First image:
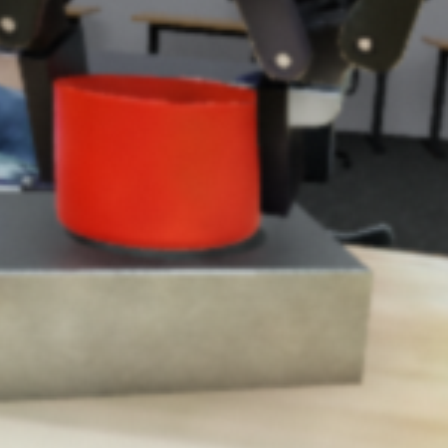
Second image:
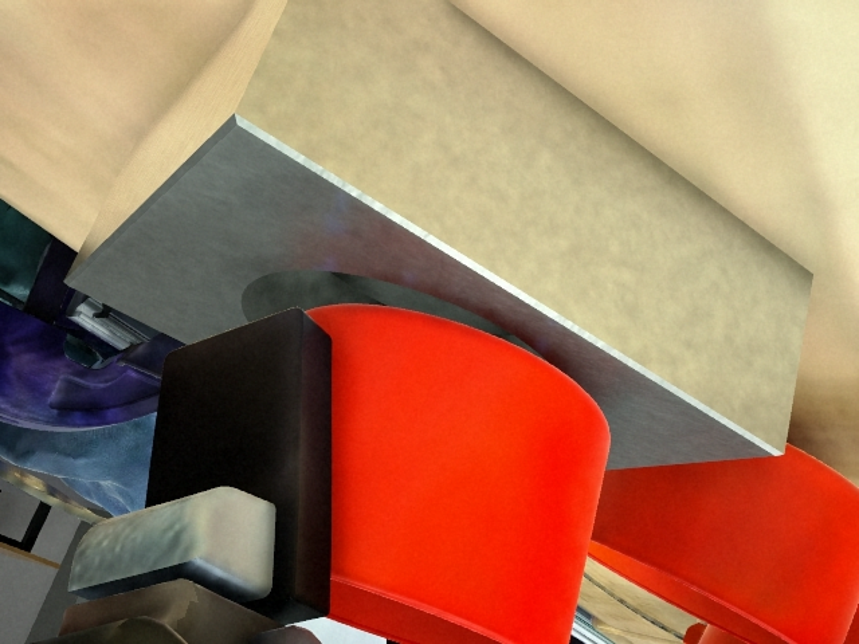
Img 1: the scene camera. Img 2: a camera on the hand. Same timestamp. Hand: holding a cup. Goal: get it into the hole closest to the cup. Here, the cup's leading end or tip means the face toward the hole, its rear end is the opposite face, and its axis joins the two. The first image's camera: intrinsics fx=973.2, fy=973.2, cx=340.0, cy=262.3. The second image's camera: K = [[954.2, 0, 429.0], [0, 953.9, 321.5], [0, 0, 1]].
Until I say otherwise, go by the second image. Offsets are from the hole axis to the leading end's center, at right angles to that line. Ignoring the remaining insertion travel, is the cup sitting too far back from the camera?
No.
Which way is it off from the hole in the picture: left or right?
Right
